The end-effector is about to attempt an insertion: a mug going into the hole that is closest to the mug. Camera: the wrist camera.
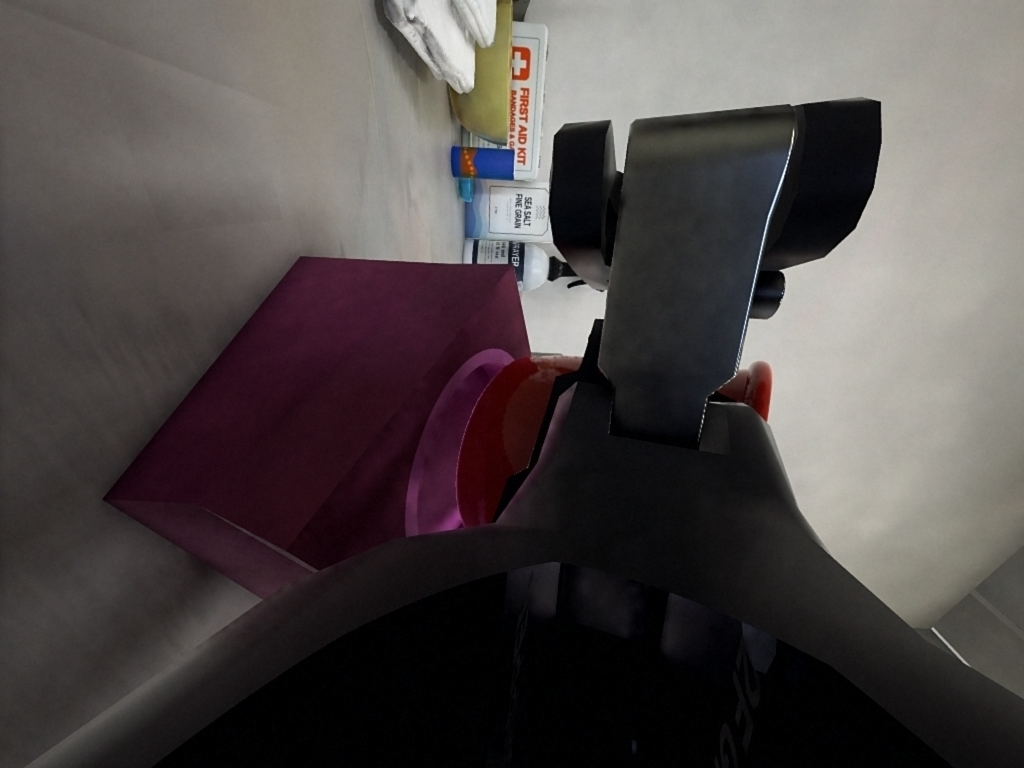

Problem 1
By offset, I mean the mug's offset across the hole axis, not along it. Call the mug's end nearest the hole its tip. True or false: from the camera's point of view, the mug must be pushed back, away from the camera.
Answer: False
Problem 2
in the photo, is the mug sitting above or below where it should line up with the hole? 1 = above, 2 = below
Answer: 1
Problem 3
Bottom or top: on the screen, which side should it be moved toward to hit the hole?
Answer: bottom
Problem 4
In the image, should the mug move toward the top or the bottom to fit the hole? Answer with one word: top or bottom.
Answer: bottom
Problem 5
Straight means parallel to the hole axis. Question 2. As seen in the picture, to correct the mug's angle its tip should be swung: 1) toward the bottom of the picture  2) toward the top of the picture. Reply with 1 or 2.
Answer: 1
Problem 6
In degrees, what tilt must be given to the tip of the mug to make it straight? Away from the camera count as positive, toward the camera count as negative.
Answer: -7.5°
